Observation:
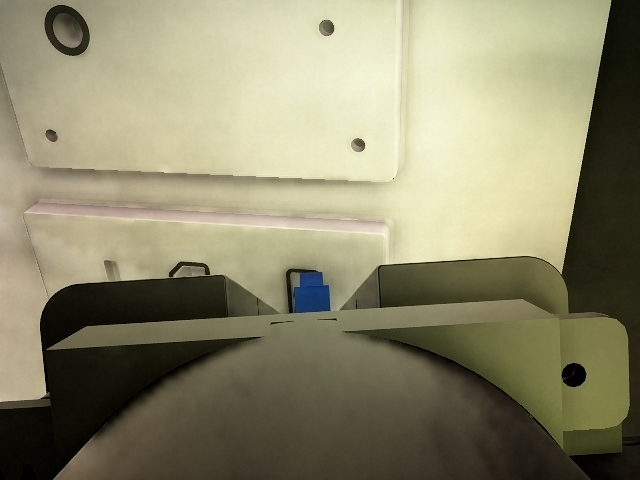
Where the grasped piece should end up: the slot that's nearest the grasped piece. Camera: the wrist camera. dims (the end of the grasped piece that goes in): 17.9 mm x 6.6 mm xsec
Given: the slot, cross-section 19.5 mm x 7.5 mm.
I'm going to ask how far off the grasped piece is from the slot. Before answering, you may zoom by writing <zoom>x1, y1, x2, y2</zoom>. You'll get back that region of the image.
<zoom>250, 220, 400, 370</zoom>
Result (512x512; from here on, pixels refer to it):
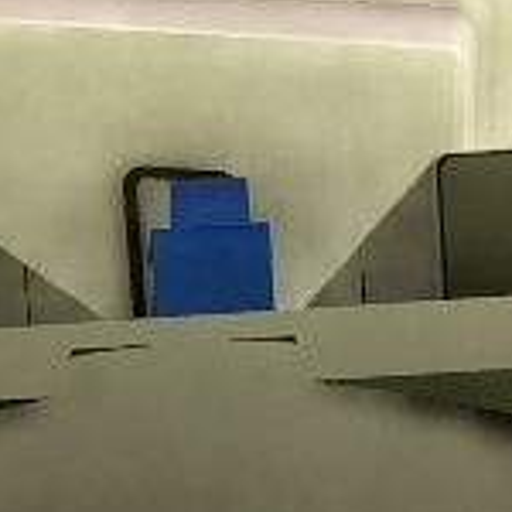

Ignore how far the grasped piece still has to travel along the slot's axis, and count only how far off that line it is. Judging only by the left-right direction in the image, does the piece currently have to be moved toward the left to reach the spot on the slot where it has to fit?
Yes

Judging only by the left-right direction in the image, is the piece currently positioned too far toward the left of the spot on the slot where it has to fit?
No

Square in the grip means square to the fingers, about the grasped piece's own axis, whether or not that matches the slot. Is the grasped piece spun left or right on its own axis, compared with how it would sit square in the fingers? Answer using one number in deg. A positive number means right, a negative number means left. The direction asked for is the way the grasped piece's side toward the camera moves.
1

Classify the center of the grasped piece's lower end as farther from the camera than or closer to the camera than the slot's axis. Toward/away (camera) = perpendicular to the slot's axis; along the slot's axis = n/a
Closer

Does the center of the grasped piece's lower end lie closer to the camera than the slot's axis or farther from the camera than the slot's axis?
Closer

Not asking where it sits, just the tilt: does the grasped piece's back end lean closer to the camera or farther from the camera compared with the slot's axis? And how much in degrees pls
Closer, 5°

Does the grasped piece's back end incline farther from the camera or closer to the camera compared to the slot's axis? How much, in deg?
Closer, 5°

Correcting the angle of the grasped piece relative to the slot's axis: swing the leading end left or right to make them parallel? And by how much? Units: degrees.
Right, 13°

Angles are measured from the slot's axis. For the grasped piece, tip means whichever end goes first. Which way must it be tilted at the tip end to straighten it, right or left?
right
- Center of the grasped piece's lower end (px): (213, 266)
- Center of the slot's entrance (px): (189, 277)
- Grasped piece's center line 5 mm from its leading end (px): (215, 299)
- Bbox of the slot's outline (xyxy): [141, 182, 234, 368]
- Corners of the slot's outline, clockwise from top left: (141, 182), (225, 188), (234, 368), (155, 361)
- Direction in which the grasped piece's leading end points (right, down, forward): [-0.04, -0.47, 0.88]
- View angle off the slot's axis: 37°
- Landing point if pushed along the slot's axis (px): (224, 236)
